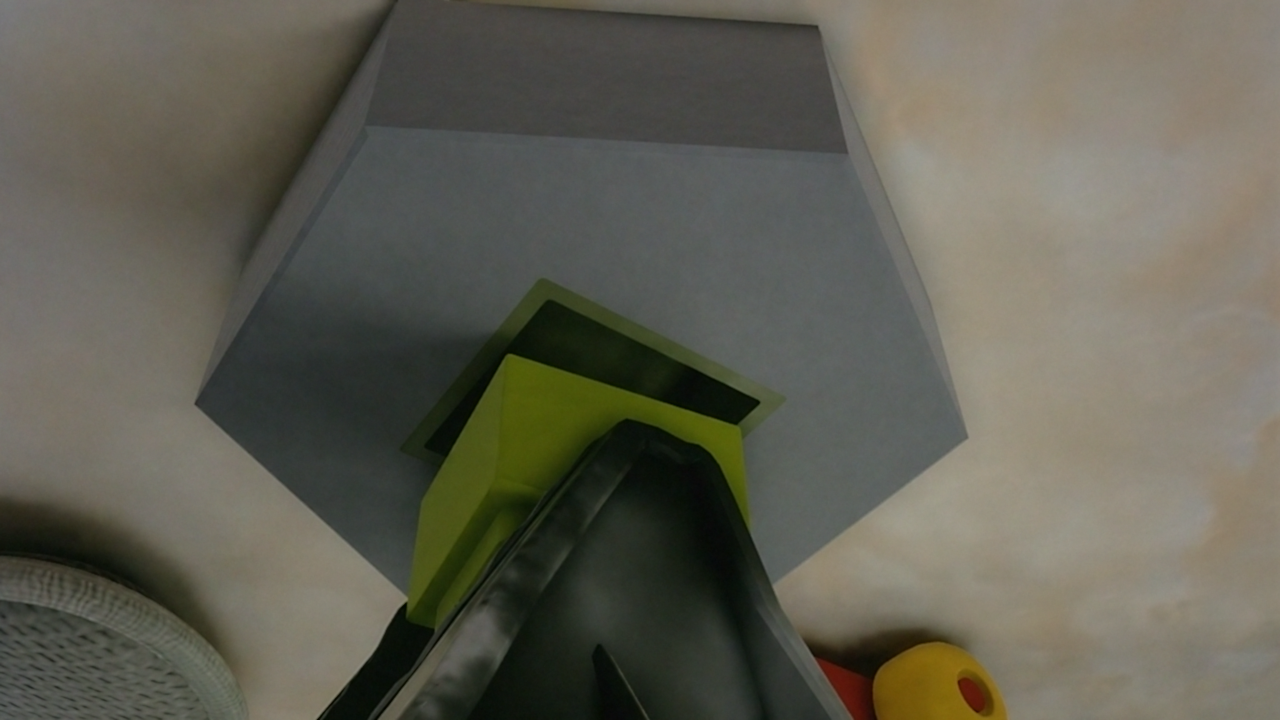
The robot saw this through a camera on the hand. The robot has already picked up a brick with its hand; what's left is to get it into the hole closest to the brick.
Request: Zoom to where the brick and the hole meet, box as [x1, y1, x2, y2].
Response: [140, 0, 860, 720]
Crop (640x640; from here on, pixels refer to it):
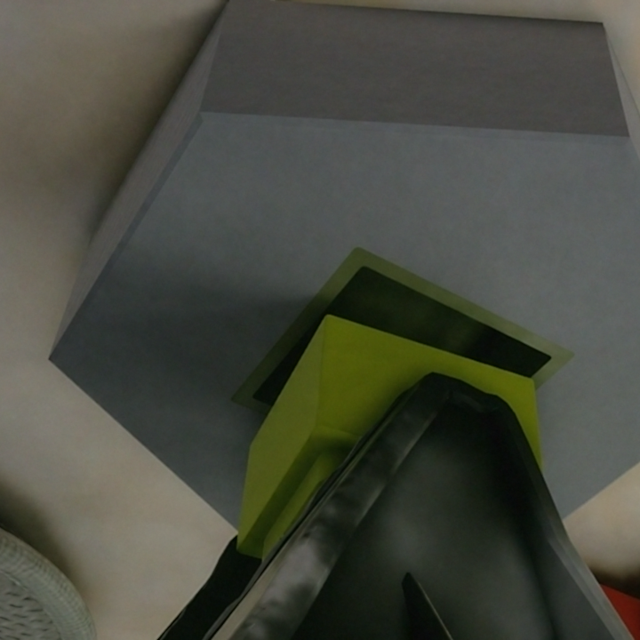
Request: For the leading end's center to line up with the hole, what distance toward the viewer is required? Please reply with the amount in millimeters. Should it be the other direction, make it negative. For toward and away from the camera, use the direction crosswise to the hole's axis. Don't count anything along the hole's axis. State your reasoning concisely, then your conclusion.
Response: Leading end at (387, 412), hole at (399, 377)
Gap along the axis ≈ 4.5 mm
Pushed straight in, it lands at (388, 389)
Its miss has a component of 12.5 px away from the viewer
Scale that way ≈ 4.45 px/mm
Offset = 12.5 / 4.45 = 2.8 mm
Answer: 2.8
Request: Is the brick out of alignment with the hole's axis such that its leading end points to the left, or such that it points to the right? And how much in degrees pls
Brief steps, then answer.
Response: Leading end at (387, 412)
10 mm back along its center line: (386, 468)
If it were straight, that would be at (385, 467)
The difference has a component of 0.4 px to the right
At about 7.13 px/mm, that's 0.4 / 7.13 = 0.1 mm
Its rear end leans asin(0.1 / 10) = 1° that way, so its leading end points to the left
Answer: 1° left
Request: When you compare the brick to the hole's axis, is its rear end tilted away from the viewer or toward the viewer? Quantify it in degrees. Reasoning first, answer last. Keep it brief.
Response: Leading end at (387, 412)
10 mm back along its center line: (386, 468)
If it were straight, that would be at (385, 467)
The difference has a component of 0.6 px away from the viewer
At about 4.32 px/mm, that's 0.6 / 4.32 = 0.1 mm
Its rear end leans asin(0.1 / 10) = 1° that way, so its leading end points toward the viewer
Answer: 1° away
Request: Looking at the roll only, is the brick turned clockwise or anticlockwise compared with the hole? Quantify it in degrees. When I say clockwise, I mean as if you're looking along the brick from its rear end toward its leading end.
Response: 8° anticlockwise
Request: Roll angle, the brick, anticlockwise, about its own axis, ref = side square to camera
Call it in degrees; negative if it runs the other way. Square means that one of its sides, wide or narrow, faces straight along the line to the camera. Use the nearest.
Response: -23
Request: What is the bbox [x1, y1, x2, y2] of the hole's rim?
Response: [250, 264, 553, 469]
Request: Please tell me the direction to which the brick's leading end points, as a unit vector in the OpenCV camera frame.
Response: [-0.02, -0.72, 0.70]
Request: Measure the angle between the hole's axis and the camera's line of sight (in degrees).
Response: 48
